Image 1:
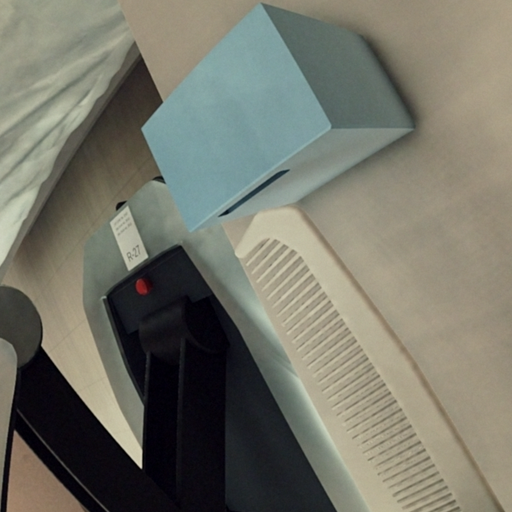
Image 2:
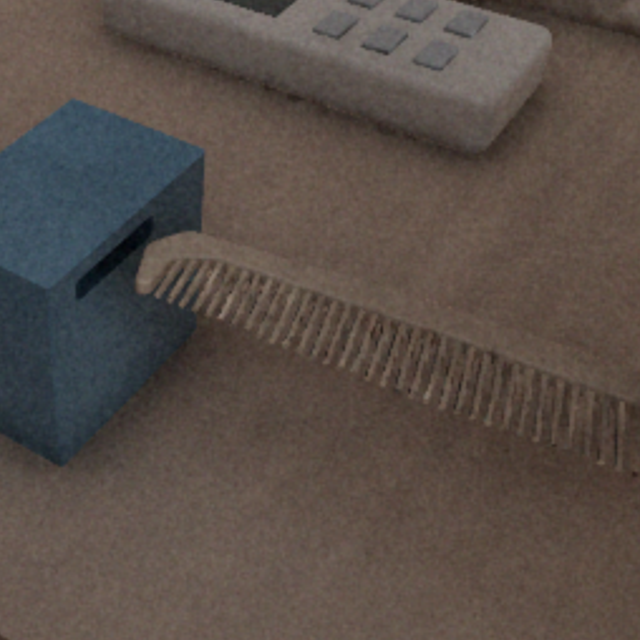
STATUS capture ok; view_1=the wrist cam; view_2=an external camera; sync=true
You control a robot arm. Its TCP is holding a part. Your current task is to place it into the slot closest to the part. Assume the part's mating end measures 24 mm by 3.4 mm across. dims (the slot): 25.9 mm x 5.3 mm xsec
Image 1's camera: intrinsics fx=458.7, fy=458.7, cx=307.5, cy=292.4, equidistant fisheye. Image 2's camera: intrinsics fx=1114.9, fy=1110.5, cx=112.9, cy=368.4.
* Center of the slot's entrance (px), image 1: [251, 194]
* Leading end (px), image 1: [259, 212]
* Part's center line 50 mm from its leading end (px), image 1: [364, 383]
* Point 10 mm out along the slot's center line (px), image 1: [268, 228]
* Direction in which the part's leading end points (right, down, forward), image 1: [-0.53, -0.85, 0.01]
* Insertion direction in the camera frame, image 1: [-0.45, -0.89, -0.04]
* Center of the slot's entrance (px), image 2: [115, 257]
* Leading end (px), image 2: [145, 250]
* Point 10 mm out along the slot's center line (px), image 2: [157, 276]
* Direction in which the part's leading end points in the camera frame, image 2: [-0.87, -0.36, 0.35]
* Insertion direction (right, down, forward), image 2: [-0.81, -0.41, 0.42]
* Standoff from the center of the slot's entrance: 6 mm
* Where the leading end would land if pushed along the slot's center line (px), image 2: [121, 240]
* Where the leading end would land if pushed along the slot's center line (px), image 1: [249, 192]

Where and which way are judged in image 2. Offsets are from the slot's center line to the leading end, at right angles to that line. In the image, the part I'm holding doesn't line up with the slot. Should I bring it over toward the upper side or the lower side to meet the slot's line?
lower

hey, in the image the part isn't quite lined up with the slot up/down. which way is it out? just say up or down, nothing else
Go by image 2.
up

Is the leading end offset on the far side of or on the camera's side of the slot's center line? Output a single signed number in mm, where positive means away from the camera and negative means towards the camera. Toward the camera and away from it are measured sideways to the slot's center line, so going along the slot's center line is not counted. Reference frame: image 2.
-1

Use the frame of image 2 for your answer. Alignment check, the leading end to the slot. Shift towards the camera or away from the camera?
Away

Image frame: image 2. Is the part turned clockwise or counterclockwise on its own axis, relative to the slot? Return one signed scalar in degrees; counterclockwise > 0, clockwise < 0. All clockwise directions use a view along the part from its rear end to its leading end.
-9

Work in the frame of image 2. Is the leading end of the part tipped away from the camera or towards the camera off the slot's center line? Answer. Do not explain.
Towards

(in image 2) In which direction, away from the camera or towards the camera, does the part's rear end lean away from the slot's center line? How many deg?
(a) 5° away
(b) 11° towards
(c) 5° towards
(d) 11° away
a

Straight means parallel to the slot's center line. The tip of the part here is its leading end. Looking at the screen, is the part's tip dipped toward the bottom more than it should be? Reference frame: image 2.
Yes

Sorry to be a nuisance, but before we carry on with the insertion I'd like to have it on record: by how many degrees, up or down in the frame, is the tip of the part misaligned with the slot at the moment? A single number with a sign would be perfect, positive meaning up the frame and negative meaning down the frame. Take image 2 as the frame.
-4°
